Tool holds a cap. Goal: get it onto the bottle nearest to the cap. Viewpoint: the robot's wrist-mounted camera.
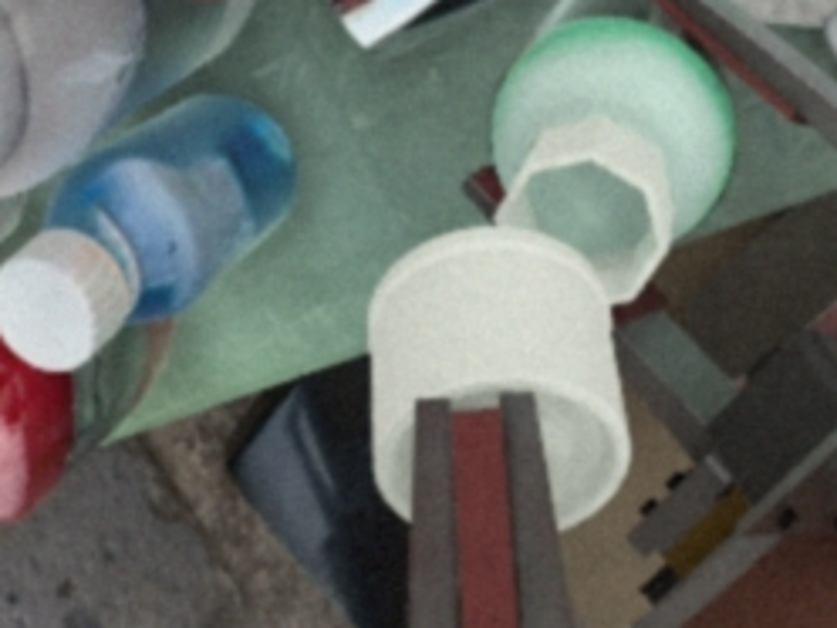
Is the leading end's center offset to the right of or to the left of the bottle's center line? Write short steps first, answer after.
Leading end at (488, 316), bottle at (581, 233)
Gap along the axis ≈ 22.5 mm
Pushed straight on, it lands at (518, 247)
Its miss has a component of 52.8 px to the left
Scale that way ≈ 6.82 px/mm
Offset = 52.8 / 6.82 = 7.7 mm
Answer: left
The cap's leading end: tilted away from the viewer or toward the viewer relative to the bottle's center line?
toward
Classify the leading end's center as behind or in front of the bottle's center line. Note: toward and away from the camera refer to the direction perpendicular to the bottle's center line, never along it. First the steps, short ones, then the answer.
Leading end at (488, 316), bottle at (581, 233)
Gap along the axis ≈ 22.5 mm
Pushed straight on, it lands at (518, 247)
Its miss has a component of 35.8 px away from the viewer
Scale that way ≈ 6.2 px/mm
Offset = 35.8 / 6.2 = 5.8 mm
Answer: behind
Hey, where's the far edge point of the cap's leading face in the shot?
(452, 396)
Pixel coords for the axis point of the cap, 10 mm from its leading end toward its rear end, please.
(493, 370)
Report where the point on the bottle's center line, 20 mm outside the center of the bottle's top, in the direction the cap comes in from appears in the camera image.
(561, 292)
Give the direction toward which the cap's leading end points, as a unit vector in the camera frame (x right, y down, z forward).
[-0.02, -0.69, 0.73]
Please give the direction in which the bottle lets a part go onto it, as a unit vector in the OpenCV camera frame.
[0.26, -0.47, 0.84]
